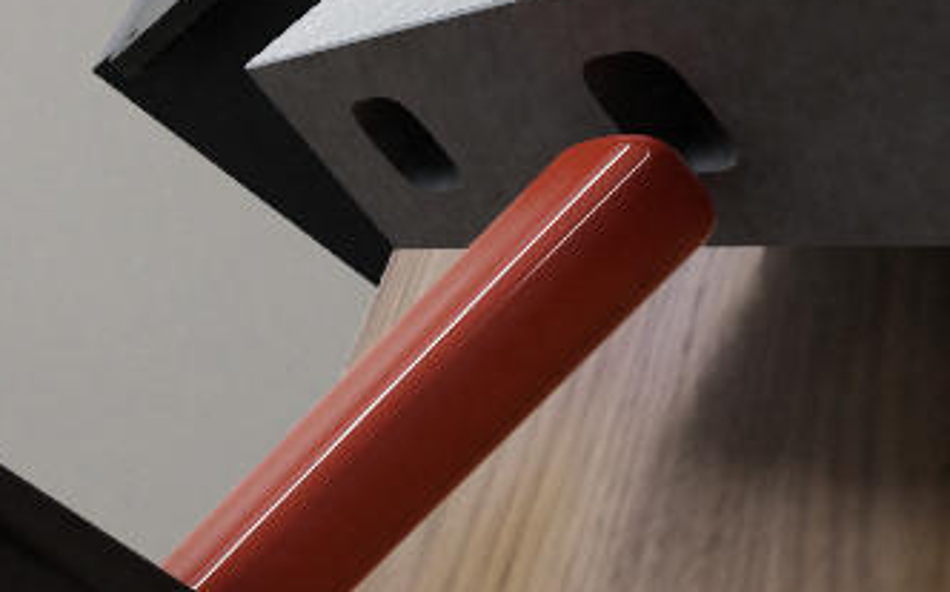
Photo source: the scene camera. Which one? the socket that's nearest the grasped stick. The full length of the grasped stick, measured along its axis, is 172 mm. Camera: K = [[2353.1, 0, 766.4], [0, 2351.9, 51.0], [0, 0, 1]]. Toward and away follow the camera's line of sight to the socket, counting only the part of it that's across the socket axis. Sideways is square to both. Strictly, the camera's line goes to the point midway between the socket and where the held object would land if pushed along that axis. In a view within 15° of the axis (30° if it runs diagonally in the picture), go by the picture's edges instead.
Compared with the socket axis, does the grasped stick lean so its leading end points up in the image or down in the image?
Up

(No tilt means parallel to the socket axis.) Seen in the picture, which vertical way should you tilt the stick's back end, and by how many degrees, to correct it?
Up, 1.7°

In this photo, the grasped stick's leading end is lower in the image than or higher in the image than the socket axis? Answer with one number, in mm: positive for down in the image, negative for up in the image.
+4.0

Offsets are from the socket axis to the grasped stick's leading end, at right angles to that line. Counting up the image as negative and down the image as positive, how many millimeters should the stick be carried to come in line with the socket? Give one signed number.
-4.0 mm

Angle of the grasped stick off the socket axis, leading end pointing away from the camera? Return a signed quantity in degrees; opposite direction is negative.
+4.5
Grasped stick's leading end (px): [657, 171]
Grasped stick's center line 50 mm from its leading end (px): [286, 554]
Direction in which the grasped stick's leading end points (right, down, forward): [0.61, -0.63, 0.47]
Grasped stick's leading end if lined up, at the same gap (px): [630, 139]
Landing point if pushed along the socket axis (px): [683, 145]
